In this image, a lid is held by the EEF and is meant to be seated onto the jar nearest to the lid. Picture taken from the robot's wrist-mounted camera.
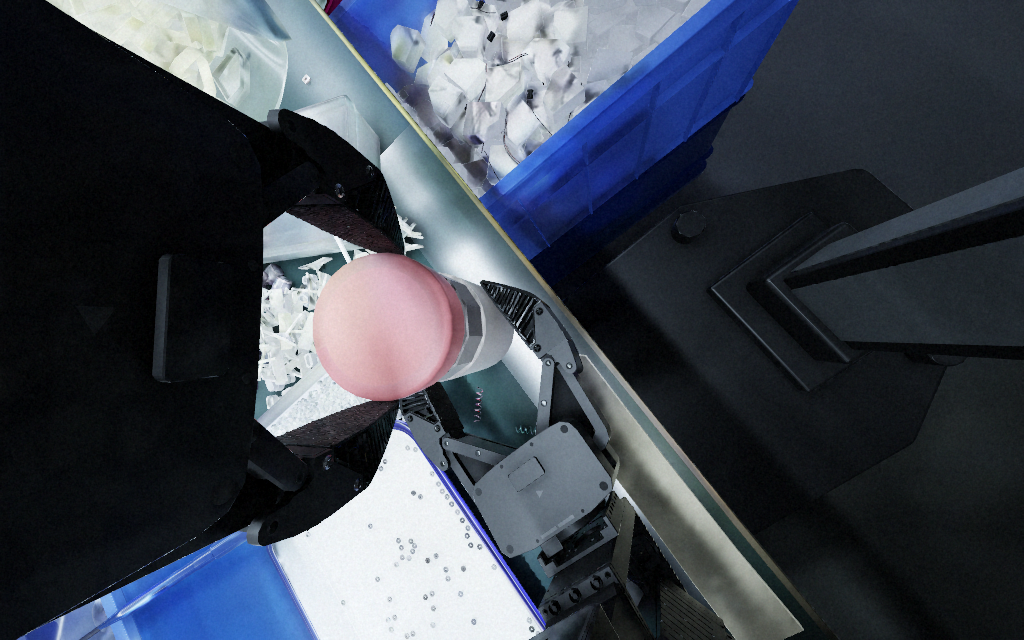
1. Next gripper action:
Tilt the lid's tail end 7° further from the camera, pivoting on its leading end. Shift the lid 5.1 mm nearer to the camera. Then slide it straight on.
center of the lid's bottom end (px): (401, 326)
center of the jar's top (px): (415, 326)
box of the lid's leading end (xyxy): [341, 261, 465, 392]
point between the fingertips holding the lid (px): (403, 327)
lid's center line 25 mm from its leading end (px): (379, 326)
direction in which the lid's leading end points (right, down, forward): [0.13, 0.03, 0.99]
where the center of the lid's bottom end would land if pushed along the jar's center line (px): (407, 326)
